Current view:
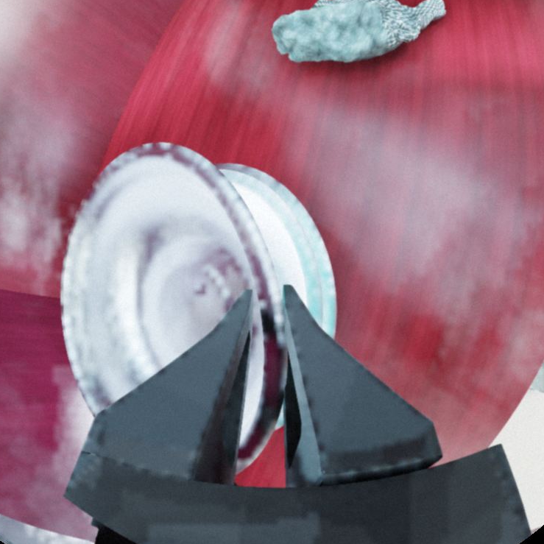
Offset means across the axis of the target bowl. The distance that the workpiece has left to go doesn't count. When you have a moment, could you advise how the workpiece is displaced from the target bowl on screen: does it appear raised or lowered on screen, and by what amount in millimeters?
Lowered, 6 mm
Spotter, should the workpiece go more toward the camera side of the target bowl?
No
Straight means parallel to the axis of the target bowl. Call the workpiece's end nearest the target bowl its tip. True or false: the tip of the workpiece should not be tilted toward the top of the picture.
True
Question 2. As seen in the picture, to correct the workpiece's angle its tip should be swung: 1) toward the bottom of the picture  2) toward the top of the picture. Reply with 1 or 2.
1
